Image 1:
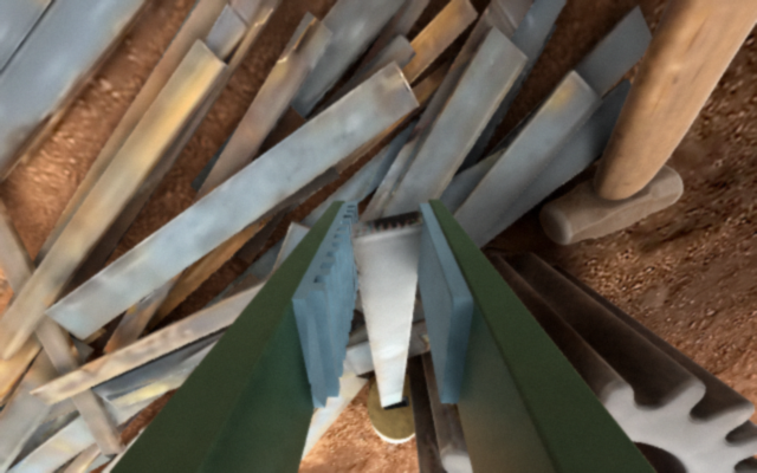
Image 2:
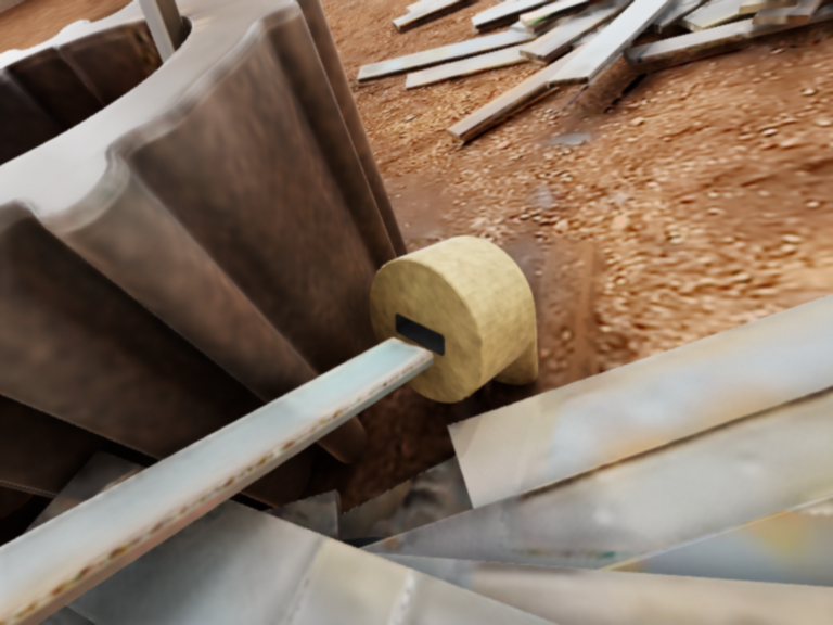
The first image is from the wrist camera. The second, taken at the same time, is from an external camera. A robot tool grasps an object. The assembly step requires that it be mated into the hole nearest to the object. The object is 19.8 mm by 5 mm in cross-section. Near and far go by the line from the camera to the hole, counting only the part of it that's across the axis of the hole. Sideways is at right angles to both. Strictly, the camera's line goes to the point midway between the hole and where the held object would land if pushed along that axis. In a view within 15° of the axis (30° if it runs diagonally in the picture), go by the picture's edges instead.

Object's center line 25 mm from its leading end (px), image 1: (390, 395)
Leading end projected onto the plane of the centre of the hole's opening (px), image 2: (429, 339)
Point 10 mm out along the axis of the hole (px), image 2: (399, 344)
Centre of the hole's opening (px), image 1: (396, 402)
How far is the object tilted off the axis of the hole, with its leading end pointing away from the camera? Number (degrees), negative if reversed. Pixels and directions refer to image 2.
2
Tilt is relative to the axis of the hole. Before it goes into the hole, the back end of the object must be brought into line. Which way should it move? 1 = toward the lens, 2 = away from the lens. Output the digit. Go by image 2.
2
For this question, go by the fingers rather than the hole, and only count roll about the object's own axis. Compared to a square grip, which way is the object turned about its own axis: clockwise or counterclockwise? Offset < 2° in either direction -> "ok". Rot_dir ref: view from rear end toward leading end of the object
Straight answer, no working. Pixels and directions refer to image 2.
Counterclockwise
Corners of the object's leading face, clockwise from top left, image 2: (390, 336), (432, 352), (433, 365), (392, 348)
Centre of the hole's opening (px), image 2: (418, 333)
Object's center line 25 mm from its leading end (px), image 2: (355, 383)
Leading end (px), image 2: (411, 350)
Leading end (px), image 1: (391, 401)
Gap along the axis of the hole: 9 mm
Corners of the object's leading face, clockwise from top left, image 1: (380, 401), (400, 395), (401, 401), (381, 407)
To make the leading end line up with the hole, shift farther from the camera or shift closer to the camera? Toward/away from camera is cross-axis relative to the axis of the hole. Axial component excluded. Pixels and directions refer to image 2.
Farther
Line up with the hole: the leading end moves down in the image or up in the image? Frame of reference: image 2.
Up
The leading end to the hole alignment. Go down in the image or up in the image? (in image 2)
Up
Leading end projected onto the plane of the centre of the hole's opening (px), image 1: (390, 403)
